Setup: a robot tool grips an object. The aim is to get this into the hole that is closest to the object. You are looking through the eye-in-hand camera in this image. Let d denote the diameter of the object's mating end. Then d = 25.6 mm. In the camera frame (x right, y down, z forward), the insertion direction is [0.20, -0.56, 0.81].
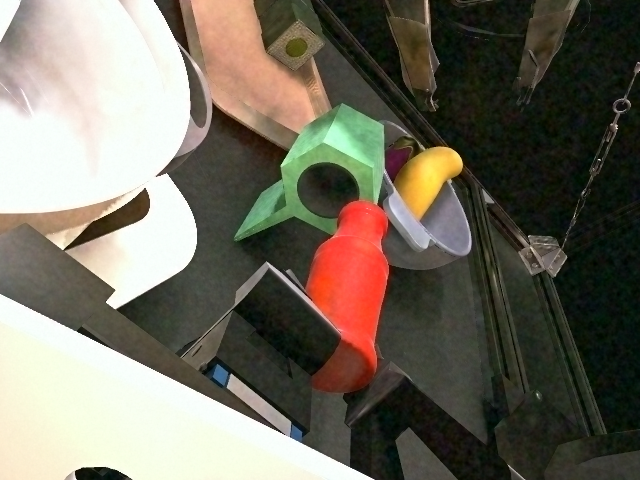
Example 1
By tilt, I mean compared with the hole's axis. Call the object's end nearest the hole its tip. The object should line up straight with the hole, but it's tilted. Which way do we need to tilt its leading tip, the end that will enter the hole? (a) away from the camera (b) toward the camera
a

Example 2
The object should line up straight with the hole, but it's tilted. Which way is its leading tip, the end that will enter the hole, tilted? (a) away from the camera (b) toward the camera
b
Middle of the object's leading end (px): (363, 219)
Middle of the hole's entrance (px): (327, 191)
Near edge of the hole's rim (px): (335, 165)
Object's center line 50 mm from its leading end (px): (340, 304)
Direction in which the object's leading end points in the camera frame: [0.23, -0.63, 0.74]
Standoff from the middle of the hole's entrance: 19.7 mm
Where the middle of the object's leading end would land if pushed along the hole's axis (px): (369, 197)
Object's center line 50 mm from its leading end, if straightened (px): (345, 295)
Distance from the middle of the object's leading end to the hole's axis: 19.3 mm
